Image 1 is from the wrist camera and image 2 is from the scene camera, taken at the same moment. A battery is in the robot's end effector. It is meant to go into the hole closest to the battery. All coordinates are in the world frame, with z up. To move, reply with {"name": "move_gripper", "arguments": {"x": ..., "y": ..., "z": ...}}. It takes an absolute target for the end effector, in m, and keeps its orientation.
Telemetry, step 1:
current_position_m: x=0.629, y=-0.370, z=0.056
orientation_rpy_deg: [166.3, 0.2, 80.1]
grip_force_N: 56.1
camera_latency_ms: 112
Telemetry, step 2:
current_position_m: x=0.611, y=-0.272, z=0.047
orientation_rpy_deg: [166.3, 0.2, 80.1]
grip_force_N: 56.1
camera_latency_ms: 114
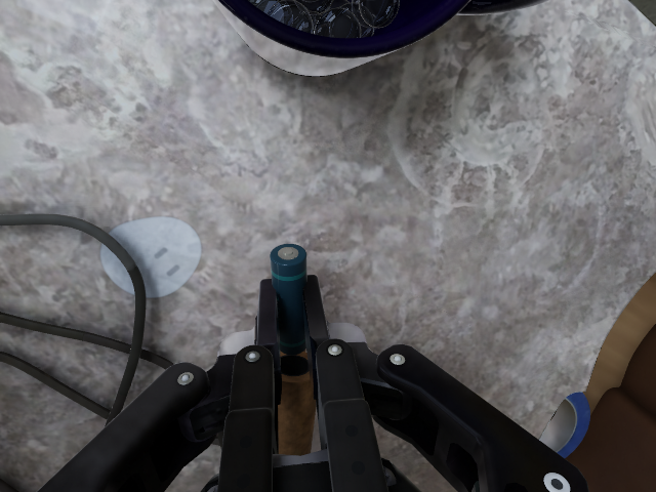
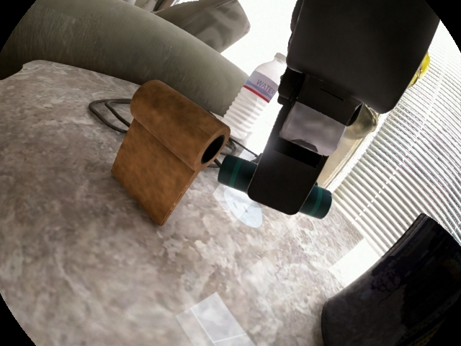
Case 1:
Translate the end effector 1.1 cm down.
{"name": "move_gripper", "arguments": {"x": 0.611, "y": -0.272, "z": 0.036}}
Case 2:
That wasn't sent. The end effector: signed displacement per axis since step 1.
x=-0.018, y=0.098, z=-0.009
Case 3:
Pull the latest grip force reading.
56.1 N
